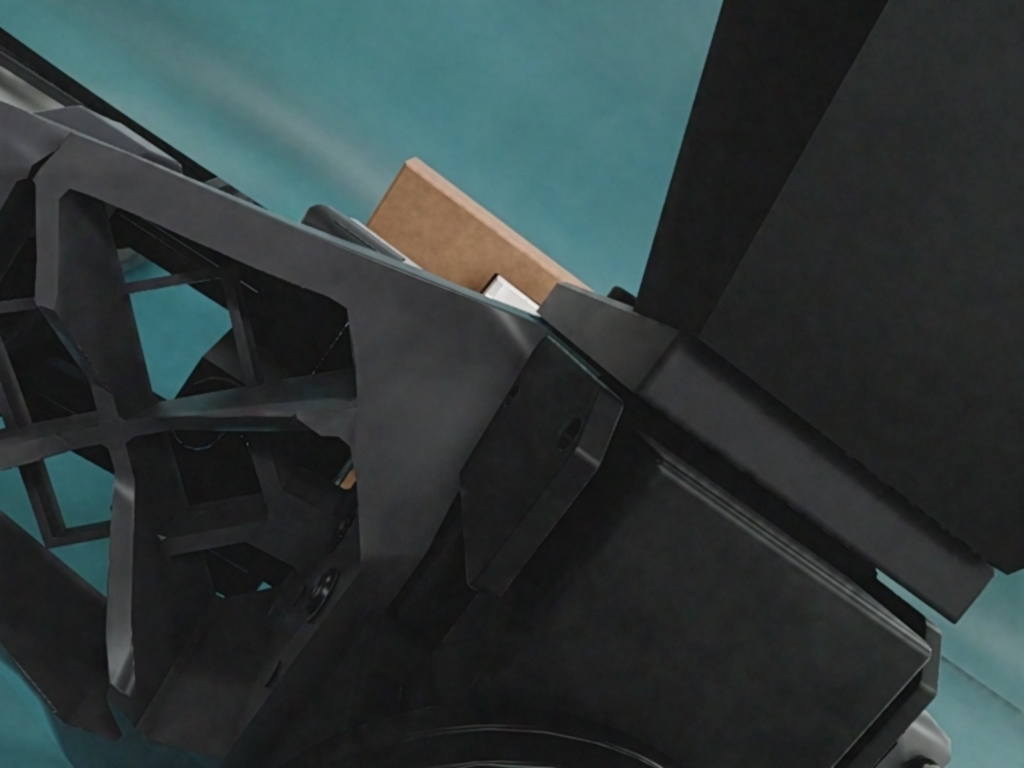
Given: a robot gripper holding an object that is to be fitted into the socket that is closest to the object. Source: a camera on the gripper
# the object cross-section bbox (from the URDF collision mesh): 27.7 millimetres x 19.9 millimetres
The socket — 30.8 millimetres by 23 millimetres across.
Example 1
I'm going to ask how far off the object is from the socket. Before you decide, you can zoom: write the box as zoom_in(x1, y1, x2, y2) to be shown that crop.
zoom_in(370, 160, 640, 430)
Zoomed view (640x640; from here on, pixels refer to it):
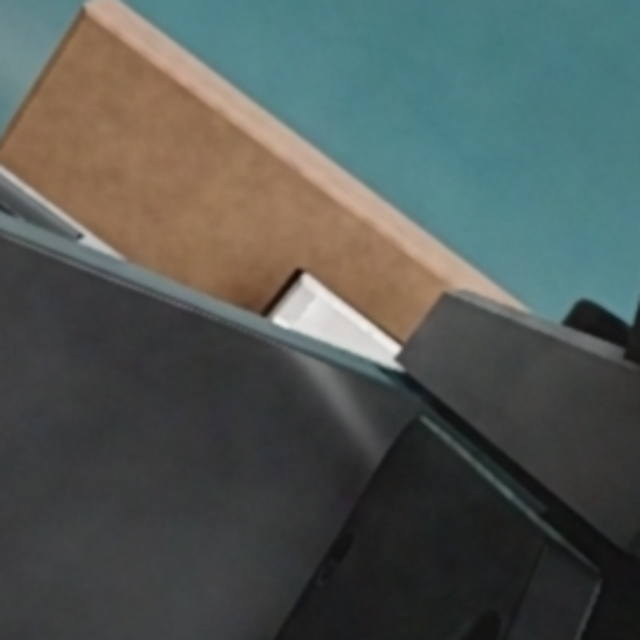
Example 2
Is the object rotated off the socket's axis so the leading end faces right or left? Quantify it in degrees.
left, 0.6°
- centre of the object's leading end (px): (295, 405)
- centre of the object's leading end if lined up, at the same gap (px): (292, 428)
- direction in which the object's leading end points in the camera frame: [0.03, -0.40, 0.92]
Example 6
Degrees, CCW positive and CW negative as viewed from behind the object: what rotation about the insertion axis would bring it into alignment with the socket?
1.5°
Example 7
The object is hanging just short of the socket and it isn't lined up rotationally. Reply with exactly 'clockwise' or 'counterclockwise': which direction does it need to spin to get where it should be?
counterclockwise
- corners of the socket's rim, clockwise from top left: (293, 263), (441, 371), (297, 548), (154, 450)
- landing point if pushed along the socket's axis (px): (299, 389)
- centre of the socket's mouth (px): (295, 411)
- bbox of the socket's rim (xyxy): [154, 263, 441, 548]
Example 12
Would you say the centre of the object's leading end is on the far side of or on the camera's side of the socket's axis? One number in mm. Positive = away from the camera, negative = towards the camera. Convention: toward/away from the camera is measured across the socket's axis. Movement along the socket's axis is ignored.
-3.0
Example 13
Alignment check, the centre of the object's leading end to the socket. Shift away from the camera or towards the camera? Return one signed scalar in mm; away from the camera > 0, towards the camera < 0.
3.0
